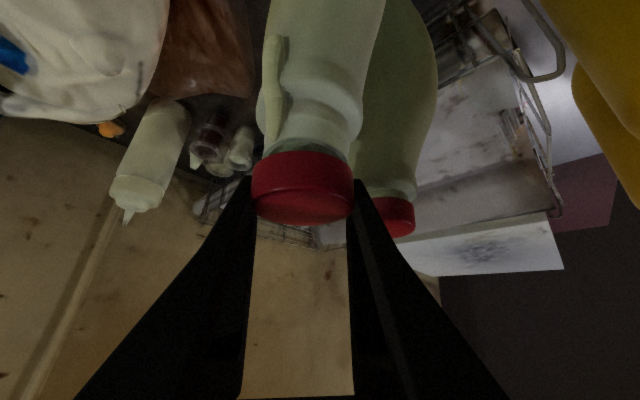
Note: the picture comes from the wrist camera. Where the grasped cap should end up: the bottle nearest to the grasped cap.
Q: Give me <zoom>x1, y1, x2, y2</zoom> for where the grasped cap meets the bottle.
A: <zoom>230, 80, 410, 260</zoom>
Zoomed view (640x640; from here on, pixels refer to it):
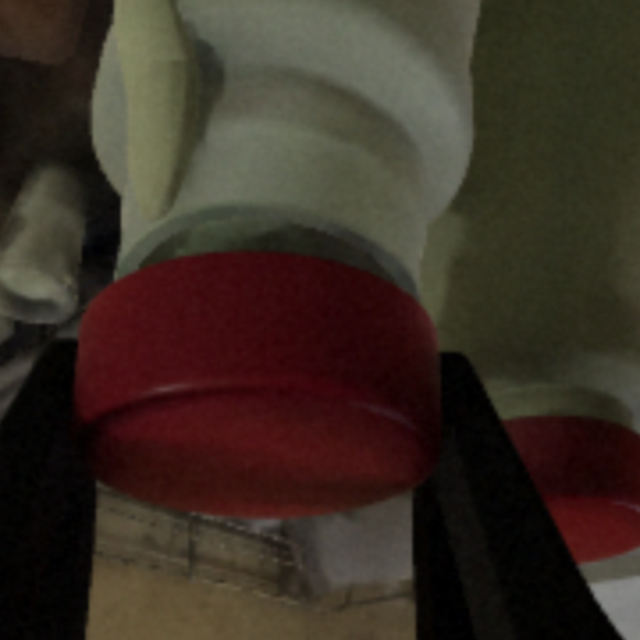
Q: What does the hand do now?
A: Tilt the grasped cap's back end 3.3 deg to the left and 2.7 deg nearer to the camera, pivoting on its leading end. Shift the grasped cap 1.8 mm nearer to the camera. Then slide it straight on.
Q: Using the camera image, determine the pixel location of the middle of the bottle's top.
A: [262, 306]
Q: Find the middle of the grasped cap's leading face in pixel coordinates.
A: [261, 351]
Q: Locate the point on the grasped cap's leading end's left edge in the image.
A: [81, 342]
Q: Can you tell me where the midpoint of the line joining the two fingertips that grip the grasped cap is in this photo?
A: [260, 372]
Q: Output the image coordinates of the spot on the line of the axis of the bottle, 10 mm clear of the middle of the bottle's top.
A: [255, 386]
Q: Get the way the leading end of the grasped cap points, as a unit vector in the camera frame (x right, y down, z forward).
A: [0.00, -0.92, 0.39]
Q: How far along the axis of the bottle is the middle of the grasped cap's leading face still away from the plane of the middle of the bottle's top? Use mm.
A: 4.6 mm
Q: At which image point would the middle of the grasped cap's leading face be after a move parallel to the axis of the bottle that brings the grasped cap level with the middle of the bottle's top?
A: [264, 315]
